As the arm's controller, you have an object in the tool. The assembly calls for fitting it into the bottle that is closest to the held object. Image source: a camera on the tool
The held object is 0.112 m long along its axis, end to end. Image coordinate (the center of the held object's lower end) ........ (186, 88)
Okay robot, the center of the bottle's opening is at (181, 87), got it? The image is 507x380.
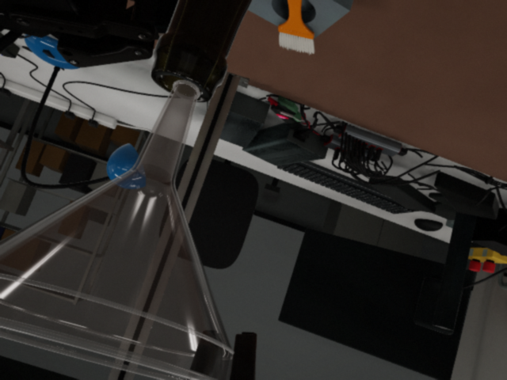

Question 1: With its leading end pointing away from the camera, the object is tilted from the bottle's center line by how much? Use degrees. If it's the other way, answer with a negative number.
16
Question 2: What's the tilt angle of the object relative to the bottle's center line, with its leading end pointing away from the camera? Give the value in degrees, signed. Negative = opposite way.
16
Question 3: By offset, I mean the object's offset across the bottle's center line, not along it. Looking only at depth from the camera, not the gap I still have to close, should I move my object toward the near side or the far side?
Toward the far side.
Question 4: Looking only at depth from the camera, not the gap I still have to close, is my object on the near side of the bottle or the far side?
It's on the near side.
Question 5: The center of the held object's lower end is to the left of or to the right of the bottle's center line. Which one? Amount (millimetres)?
right, 3 mm
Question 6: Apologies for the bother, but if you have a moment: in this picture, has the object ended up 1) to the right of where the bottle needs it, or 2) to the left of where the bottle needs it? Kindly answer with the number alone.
1
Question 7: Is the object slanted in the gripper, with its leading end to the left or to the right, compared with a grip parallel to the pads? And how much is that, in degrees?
right, 12°
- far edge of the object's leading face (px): (183, 96)
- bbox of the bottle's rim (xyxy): [159, 75, 202, 98]
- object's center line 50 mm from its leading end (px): (147, 189)
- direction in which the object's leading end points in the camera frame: [0.23, -0.87, 0.44]
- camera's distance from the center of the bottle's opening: 20.7 cm
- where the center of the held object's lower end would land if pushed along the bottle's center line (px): (188, 83)
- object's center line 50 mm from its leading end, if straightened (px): (145, 197)
